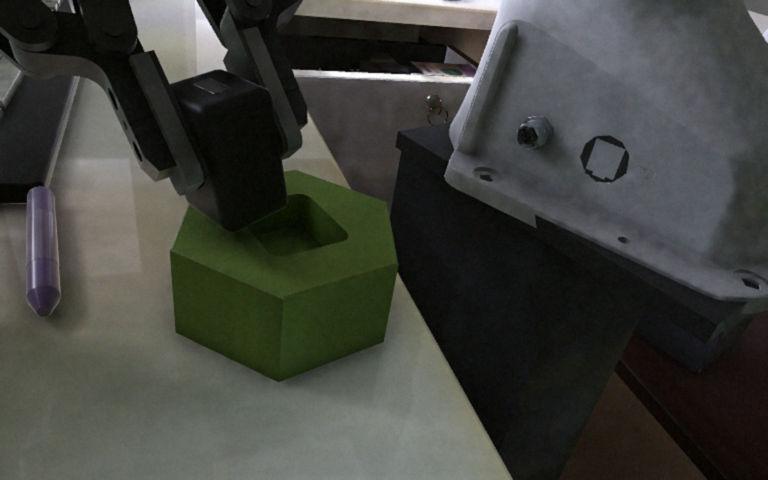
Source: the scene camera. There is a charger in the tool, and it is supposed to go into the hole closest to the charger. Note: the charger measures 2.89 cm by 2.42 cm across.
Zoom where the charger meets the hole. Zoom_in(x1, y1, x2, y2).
zoom_in(10, 0, 430, 420)
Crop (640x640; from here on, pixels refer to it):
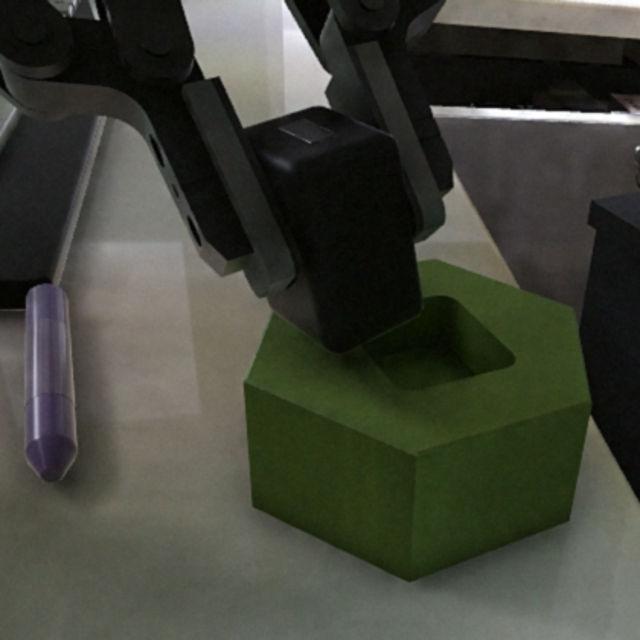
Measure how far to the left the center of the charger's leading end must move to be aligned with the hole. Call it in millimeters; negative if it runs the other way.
-17.7
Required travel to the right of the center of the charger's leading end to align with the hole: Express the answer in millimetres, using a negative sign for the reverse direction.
17.7
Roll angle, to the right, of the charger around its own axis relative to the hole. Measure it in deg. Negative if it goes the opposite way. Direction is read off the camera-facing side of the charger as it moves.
10
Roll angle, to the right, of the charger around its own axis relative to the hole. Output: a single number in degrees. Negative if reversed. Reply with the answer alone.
10
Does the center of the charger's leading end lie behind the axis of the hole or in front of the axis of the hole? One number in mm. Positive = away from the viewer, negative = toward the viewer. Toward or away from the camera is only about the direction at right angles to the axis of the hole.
-0.7
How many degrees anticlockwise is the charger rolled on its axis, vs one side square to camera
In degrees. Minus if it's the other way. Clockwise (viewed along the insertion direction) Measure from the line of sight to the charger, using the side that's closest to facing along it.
27
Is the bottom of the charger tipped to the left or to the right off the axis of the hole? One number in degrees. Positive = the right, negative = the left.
10
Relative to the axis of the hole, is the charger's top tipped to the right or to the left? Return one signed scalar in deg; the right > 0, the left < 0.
-10
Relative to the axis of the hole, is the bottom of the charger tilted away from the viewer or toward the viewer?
away
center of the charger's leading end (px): (347, 315)
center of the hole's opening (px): (427, 338)
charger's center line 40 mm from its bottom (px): (309, 140)
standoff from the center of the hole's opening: 5.7 mm
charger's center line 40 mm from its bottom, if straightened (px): (348, 137)
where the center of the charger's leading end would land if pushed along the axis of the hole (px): (347, 337)
